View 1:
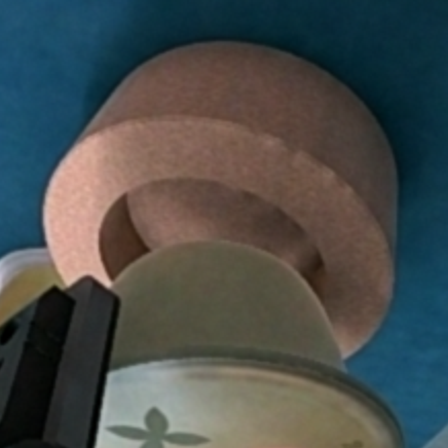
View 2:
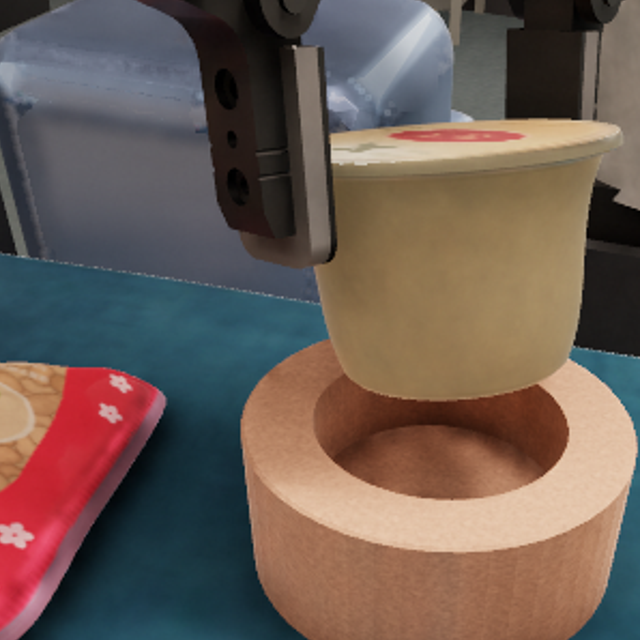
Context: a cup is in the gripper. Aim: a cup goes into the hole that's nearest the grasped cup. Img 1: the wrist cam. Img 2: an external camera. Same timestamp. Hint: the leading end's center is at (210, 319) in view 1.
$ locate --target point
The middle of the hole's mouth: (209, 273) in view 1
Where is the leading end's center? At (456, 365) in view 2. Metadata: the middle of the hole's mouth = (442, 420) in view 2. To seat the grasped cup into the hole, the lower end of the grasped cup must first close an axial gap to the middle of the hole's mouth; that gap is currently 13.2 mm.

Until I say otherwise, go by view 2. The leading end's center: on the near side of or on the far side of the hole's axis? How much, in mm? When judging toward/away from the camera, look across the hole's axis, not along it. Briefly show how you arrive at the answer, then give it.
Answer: View 2: leading end at (456, 365), hole at (442, 420)
View 1: leading end at (210, 319), hole at (209, 273)
Let g be the gap along the axis, d the offset away from view 2's camera, and s the offset to the right in view 2
s ≈ 2.8 mm
In view 2 it looks 13.2 mm out along the axis: 0.83 g + 0.56 d = 13.2
In view 1 it looks 4.3 mm across the axis (right is positive): 0.99 d + 0.14 s = 4.3
Solving: g = 13.2 mm, d = 3.9 mm
So: 3.9 mm to the far side
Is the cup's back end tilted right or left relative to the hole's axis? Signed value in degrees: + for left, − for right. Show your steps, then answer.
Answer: Leading end at (456, 365)
50 mm back along its center line: (441, 137)
If it were straight, that would be at (471, 150)
The difference has a component of 31.7 px left
At about 4.76 px/mm, that's 31.7 / 4.76 = 6.7 mm
Its back end leans asin(6.7 / 50) = 8° that way, so its leading end points right
So: 8
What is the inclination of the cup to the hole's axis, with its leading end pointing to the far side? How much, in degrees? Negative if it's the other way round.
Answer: -14
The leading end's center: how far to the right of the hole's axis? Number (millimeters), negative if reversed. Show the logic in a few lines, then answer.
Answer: Leading end at (456, 365), hole at (442, 420)
Gap along the axis ≈ 13.2 mm
Pushed straight in, it lands at (453, 412)
Its miss has a component of 11.1 px right
Scale that way ≈ 4.01 px/mm
Offset = 11.1 / 4.01 = 2.8 mm
So: 2.8
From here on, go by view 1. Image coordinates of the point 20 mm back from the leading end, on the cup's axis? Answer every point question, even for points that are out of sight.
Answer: (211, 377)
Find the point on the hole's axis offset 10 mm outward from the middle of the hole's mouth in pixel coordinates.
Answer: (199, 299)
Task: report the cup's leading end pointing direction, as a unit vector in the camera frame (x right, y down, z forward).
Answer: [-0.12, -0.40, 0.91]
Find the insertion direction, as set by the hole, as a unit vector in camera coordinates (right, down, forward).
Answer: [0.14, -0.47, 0.87]
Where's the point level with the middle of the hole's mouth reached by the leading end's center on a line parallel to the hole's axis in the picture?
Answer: (222, 283)
